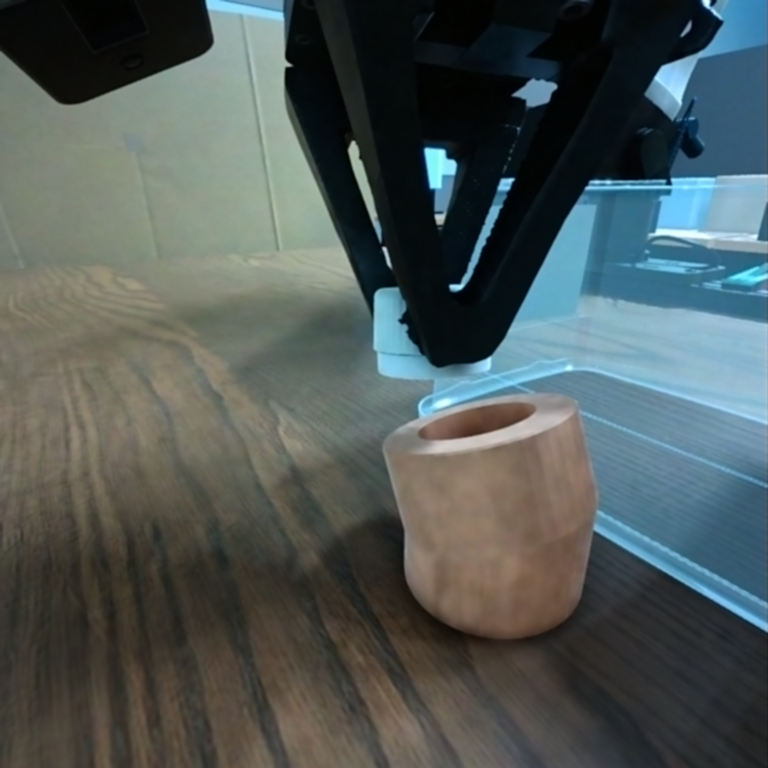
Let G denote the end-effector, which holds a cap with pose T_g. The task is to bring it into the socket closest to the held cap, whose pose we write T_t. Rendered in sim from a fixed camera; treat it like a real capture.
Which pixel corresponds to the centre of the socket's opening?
[475, 420]
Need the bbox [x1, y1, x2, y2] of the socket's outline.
[417, 402, 536, 440]
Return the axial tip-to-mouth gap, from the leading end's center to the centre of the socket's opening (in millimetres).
15.5 mm
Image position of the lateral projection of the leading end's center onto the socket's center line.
[461, 363]
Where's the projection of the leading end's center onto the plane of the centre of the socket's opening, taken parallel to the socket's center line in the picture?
[448, 426]
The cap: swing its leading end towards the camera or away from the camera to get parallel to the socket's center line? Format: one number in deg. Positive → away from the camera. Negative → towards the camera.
-3
